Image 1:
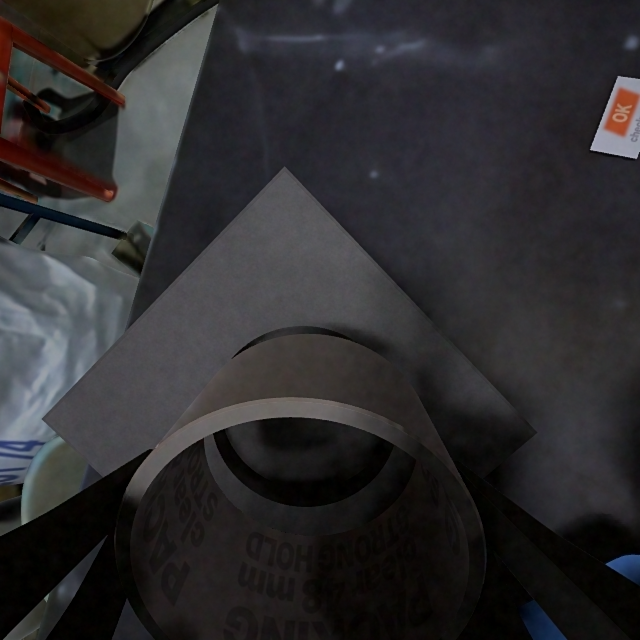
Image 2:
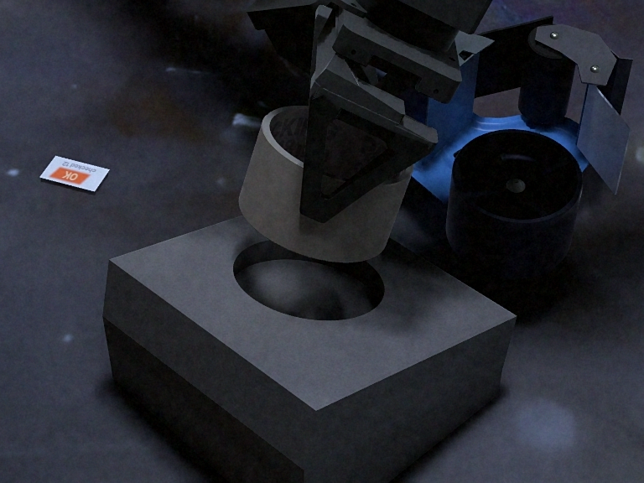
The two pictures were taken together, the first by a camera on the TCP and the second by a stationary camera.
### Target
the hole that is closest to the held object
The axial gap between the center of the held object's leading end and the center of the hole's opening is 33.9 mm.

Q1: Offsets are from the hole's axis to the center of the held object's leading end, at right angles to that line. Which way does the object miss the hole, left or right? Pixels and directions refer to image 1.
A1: right

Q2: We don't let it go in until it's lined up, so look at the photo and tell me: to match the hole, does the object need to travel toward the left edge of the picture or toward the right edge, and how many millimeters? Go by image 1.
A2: Toward the left edge, 4.3 mm

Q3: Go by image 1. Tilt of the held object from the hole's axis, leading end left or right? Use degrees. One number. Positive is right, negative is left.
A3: -1

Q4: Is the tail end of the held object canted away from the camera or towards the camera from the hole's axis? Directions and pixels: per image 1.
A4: Away

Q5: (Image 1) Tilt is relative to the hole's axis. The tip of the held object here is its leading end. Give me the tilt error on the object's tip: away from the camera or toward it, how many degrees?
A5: Toward the camera, 7°

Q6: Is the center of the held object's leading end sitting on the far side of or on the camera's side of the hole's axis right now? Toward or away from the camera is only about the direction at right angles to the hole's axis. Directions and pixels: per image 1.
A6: Camera's side
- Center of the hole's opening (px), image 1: (303, 419)
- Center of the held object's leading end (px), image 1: (310, 447)
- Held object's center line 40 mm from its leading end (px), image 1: (300, 540)
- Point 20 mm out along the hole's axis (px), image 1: (299, 438)
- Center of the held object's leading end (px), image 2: (312, 219)
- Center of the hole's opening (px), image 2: (309, 277)
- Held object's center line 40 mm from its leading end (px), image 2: (334, 157)
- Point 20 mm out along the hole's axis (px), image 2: (315, 246)
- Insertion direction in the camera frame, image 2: [-0.17, 0.86, 0.49]
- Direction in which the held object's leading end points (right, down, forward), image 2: [-0.29, 0.83, 0.47]
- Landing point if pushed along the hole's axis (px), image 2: (303, 272)
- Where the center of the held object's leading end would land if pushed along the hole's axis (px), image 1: (314, 412)

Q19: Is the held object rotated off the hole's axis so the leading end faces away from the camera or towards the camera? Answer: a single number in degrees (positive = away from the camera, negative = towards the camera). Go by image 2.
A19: -1
